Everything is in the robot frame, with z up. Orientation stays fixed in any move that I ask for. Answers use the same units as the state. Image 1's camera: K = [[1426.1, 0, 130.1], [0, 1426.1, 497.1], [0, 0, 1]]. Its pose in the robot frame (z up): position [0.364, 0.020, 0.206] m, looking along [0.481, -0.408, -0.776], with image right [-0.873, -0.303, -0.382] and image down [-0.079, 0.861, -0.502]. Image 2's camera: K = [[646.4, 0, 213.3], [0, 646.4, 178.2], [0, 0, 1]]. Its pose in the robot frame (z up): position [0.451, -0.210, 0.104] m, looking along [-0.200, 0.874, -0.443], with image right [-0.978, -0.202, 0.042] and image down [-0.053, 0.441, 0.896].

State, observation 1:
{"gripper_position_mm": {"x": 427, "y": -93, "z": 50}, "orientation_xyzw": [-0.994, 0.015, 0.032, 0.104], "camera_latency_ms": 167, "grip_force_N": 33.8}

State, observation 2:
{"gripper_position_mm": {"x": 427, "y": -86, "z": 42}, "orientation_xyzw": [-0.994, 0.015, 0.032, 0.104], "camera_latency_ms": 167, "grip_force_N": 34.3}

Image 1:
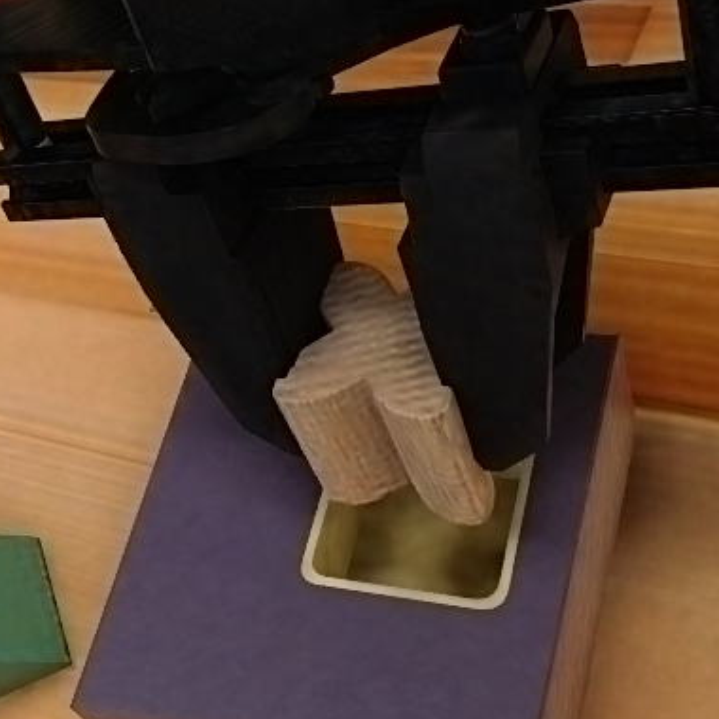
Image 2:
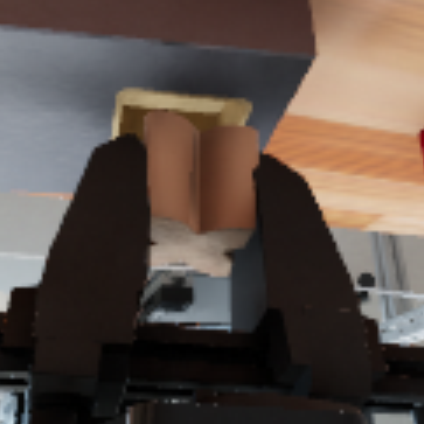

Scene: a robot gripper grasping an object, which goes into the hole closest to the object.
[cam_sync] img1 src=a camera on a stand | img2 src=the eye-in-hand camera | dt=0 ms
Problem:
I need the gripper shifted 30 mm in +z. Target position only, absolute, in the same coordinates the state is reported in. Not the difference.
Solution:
{"x": 427, "y": -86, "z": 72}
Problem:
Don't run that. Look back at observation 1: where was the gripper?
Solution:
{"x": 427, "y": -93, "z": 50}
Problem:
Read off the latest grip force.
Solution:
34.3 N
